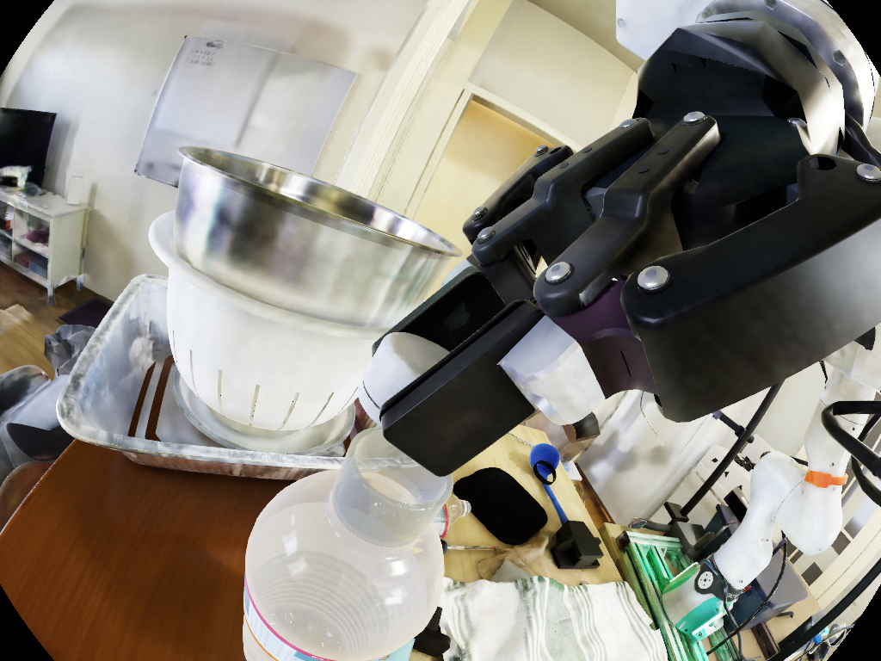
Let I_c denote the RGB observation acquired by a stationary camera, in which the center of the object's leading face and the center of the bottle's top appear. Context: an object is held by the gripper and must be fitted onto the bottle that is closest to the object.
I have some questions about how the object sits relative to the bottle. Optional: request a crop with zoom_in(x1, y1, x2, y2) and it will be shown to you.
zoom_in(290, 300, 540, 550)
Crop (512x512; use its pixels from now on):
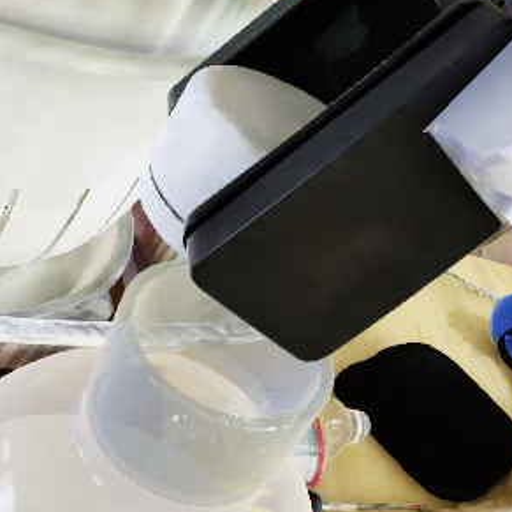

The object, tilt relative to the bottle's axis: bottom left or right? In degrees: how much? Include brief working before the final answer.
Bottom at [235, 223]
10 mm back along its center line: [274, 159]
If it were straight, that would be at [267, 158]
The difference has a component of 6.5 px right
At about 8.6 px/mm, that's 6.5 / 8.6 = 0.8 mm
Its rear end leans asin(0.8 / 10) = 5° that way, so its bottom points left
=> left, 5 degrees

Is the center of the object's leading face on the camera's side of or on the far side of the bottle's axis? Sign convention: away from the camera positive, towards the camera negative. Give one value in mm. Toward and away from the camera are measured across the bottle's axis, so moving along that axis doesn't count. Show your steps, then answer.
Bottom at [235, 223], bottle at [231, 336]
Gap along the axis ≈ 5.9 mm
Pushed straight on, it lands at [218, 259]
Its miss has a component of 61.7 px away from the camera
Scale that way ≈ 5.06 px/mm
Offset = 61.7 / 5.06 = 12.2 mm
=> 12.2

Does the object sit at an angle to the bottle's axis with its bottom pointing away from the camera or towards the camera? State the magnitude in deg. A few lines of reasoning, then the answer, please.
Bottom at [235, 223]
10 mm back along its center line: [274, 159]
If it were straight, that would be at [267, 158]
The difference has a component of 1.9 px away from the camera
At about 3.8 px/mm, that's 1.9 / 3.8 = 0.5 mm
Its rear end leans asin(0.5 / 10) = 3° that way, so its bottom points towards the camera
=> towards, 3 degrees
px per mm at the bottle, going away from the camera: 5.7
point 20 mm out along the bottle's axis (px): [306, 198]
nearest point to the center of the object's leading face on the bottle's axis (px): [252, 299]
